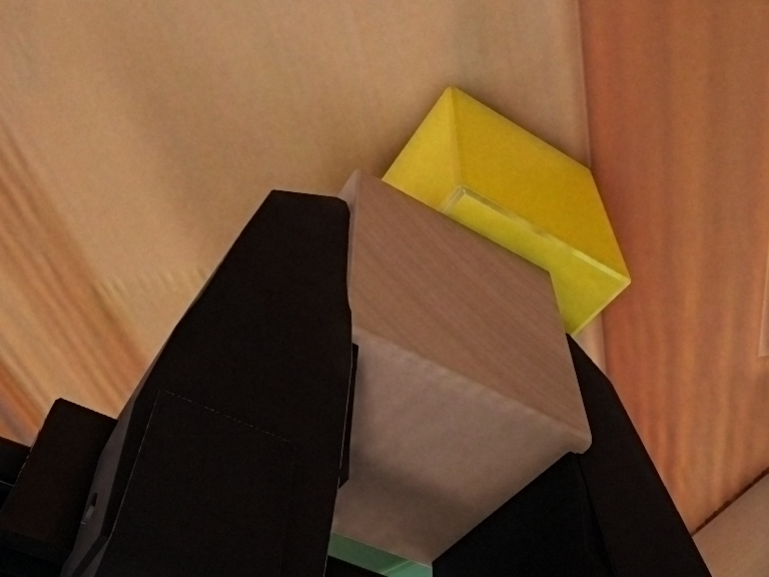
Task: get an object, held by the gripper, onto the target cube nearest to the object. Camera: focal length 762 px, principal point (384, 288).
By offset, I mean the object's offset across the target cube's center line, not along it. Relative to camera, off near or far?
Near

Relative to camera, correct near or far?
Far

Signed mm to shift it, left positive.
-12.1 mm

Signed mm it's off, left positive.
12.1 mm

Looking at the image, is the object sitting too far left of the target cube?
Yes
